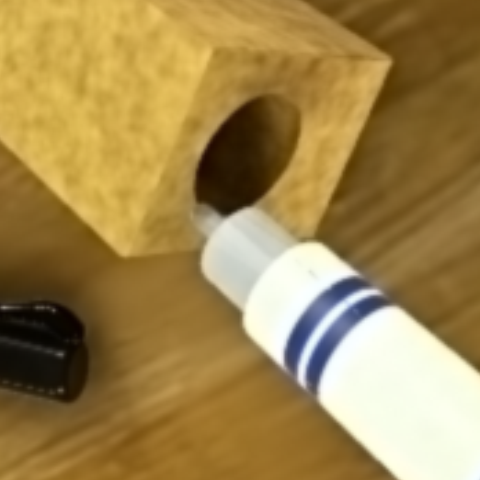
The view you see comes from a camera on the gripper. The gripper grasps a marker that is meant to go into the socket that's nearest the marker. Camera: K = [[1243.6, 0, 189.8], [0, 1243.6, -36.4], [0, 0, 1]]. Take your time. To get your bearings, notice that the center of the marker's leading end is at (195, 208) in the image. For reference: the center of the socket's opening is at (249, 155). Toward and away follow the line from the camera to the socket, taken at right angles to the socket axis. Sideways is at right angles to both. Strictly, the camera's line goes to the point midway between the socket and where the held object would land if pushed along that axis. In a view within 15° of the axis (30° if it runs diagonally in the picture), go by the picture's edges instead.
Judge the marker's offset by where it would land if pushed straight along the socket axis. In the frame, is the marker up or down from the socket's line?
It's down from the line in the frame.
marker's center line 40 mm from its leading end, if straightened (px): (426, 408)
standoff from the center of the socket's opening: 1 mm
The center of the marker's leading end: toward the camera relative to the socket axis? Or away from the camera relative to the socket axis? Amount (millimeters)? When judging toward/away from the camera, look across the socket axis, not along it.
toward, 4 mm
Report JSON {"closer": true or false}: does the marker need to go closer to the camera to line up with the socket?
{"closer": false}
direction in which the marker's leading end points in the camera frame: [-0.62, -0.42, 0.66]
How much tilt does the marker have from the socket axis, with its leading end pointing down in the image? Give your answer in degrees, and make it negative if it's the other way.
-1
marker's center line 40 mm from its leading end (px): (422, 411)
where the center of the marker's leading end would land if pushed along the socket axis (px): (188, 202)
